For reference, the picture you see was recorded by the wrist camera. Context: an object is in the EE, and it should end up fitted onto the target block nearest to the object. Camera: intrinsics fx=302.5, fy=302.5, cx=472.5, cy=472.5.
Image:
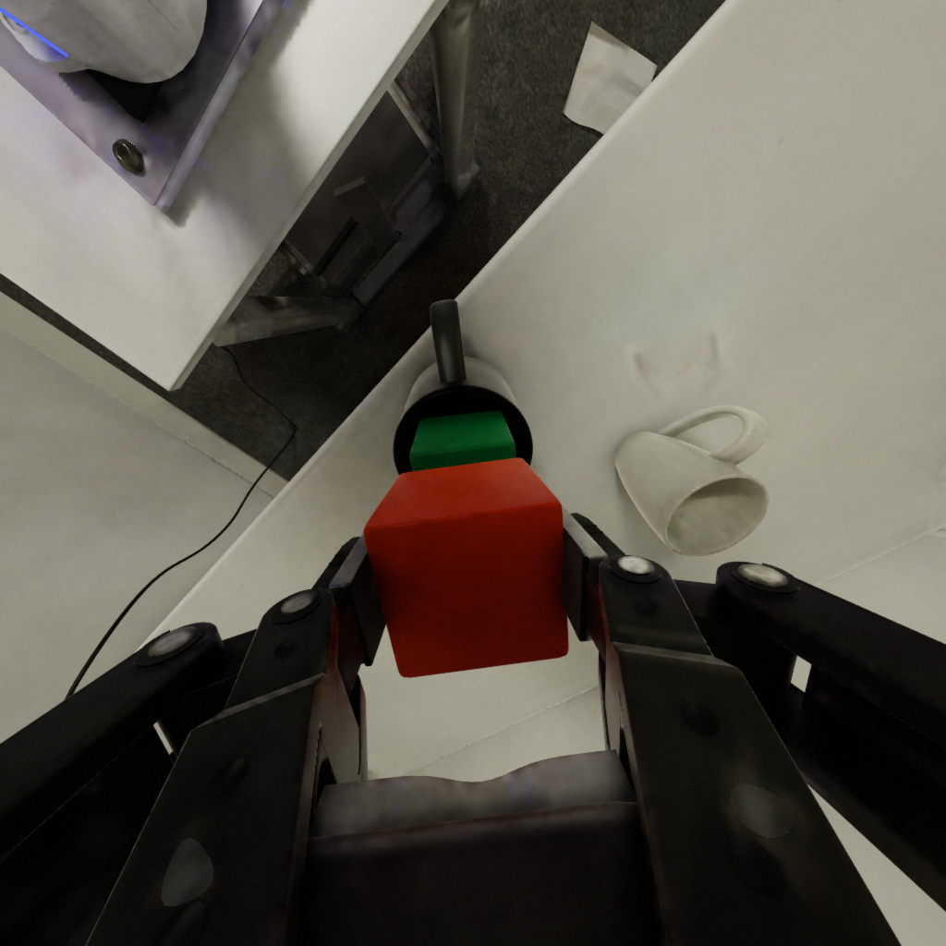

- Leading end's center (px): x=469, y=519
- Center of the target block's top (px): x=467, y=493
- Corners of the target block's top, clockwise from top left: x=408, y=454, x=515, y=442, x=518, y=526, x=426, y=536
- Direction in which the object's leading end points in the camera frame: [-0.04, -0.28, 0.96]
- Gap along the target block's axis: 24.6 mm
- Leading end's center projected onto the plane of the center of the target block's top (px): x=466, y=488
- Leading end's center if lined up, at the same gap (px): x=469, y=525
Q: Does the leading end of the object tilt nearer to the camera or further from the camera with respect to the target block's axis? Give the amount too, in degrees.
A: 14 deg further
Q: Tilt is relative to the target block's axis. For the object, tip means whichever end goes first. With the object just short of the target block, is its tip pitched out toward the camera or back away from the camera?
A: Back away from the camera
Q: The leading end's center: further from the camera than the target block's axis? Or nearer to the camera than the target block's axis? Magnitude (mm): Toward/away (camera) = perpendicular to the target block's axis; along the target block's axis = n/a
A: 3.2 mm nearer
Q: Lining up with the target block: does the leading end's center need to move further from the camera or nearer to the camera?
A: Further
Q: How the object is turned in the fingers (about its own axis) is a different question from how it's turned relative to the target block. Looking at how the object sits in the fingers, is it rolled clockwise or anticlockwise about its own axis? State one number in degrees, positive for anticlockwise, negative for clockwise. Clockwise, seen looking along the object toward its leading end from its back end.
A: 1
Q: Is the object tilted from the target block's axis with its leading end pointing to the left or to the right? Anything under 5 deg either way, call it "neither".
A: neither
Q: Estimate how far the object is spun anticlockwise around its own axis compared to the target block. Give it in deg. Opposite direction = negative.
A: 1
